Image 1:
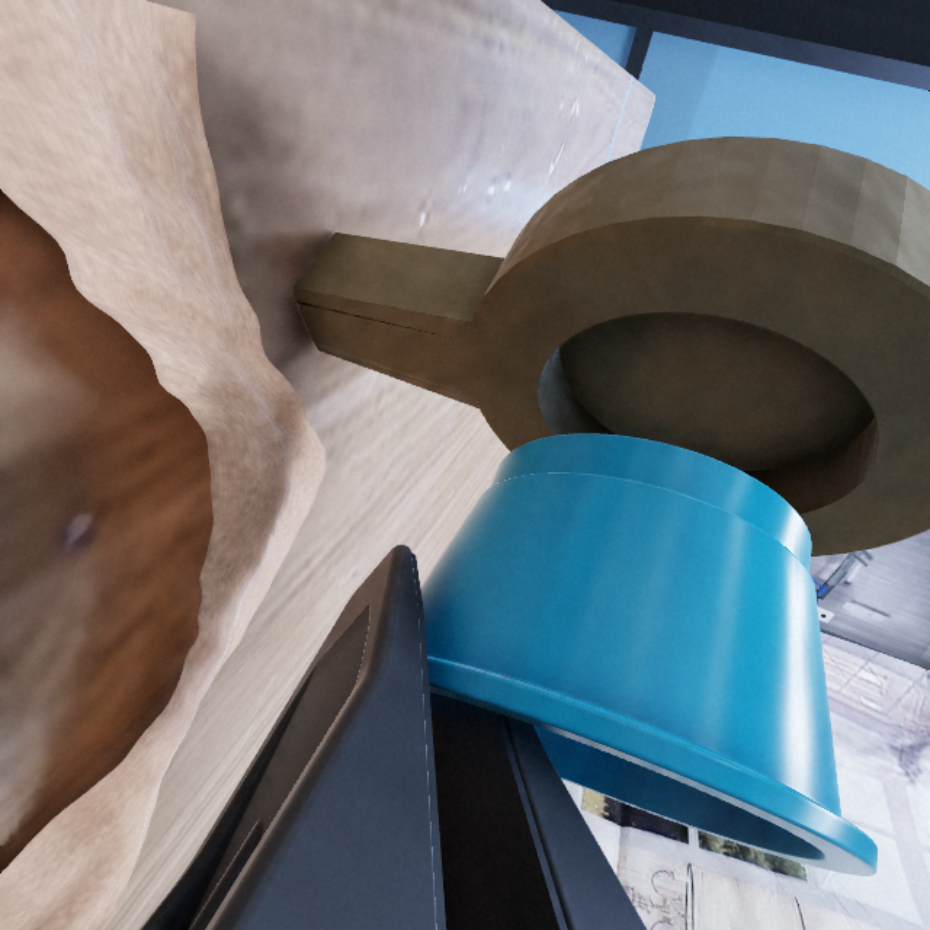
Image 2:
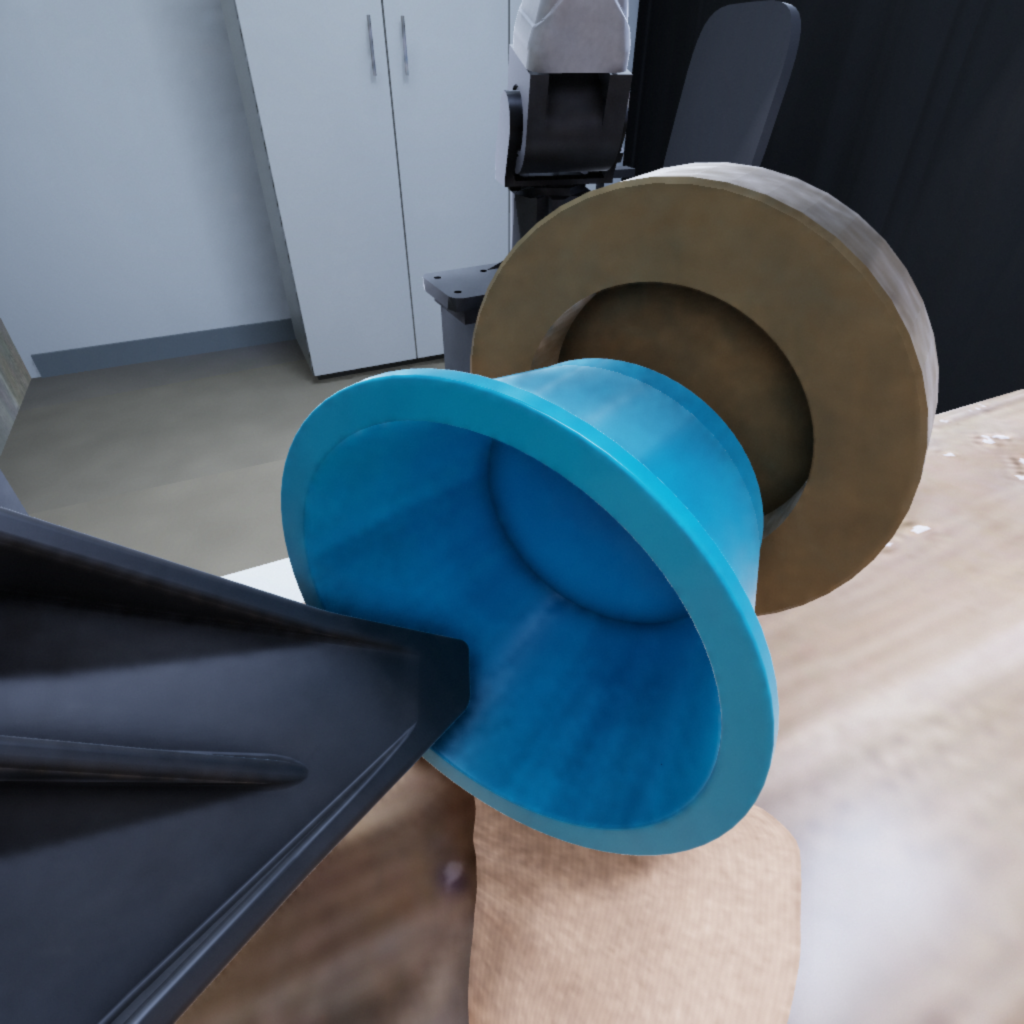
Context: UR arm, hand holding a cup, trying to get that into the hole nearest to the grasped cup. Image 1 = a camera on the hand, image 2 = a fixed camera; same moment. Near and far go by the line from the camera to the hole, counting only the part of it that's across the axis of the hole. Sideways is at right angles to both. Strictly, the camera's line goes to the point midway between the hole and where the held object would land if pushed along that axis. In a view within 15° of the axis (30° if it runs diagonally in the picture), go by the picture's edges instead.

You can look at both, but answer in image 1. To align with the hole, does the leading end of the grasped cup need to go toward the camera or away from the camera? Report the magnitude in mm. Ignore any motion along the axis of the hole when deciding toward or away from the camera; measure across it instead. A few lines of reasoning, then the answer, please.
Image 1: leading end at [639, 521], hole at [688, 433]
Image 2: leading end at [608, 503], hole at [650, 436]
Let g be the gap along the axis, d the offset away from image 1's camera, and s the offset to the right in image 1
s ≈ -3.8 mm
In image 1 it looks 17.4 mm out along the axis: 0.81 g + 0.59 d + 0.01 s = 17.4
In image 2 it looks 14.0 mm out along the axis: 0.57 g - 0.5 d - 0.66 s = 14.0
Solving: g = 20.9 mm, d = 0.9 mm
So: Toward, 0.9 mm

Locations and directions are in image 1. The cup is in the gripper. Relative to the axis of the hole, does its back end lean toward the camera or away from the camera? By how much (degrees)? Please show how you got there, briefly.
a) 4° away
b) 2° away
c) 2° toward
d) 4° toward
Leading end at [639, 521]
30 mm back along its center line: [596, 686]
If it were straight, that would be at [588, 681]
The difference has a component of 1.5 px away from the camera
At about 1.48 px/mm, that's 1.5 / 1.48 = 1.0 mm
Its back end leans asin(1.0 / 30) = 2° that way, so its leading end points toward the camera
So: b

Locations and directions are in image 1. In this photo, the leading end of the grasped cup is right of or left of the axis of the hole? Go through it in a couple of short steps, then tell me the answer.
Leading end at [639, 521], hole at [688, 433]
Gap along the axis ≈ 21.1 mm
Pushed straight in, it lands at [668, 430]
Its miss has a component of 20.3 px left
Scale that way ≈ 5.41 px/mm
Offset = 20.3 / 5.41 = 3.8 mm
So: Left

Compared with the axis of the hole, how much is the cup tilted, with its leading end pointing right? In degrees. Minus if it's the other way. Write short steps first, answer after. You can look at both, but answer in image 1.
Leading end at [639, 521]
30 mm back along its center line: [596, 686]
If it were straight, that would be at [588, 681]
The difference has a component of 9.5 px right
At about 6.6 px/mm, that's 9.5 / 6.6 = 1.4 mm
Its back end leans asin(1.4 / 30) = 3° that way, so its leading end points left
So: -3
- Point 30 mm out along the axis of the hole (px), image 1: [647, 570]
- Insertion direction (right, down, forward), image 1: [0.40, -0.80, 0.45]
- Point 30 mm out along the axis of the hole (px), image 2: [580, 509]
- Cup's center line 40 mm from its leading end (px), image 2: [486, 636]
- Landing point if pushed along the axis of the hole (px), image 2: [654, 453]

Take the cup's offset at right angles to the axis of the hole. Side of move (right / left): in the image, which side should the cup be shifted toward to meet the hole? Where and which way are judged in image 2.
Left

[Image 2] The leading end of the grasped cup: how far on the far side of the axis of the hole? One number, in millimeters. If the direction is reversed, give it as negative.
+2.5
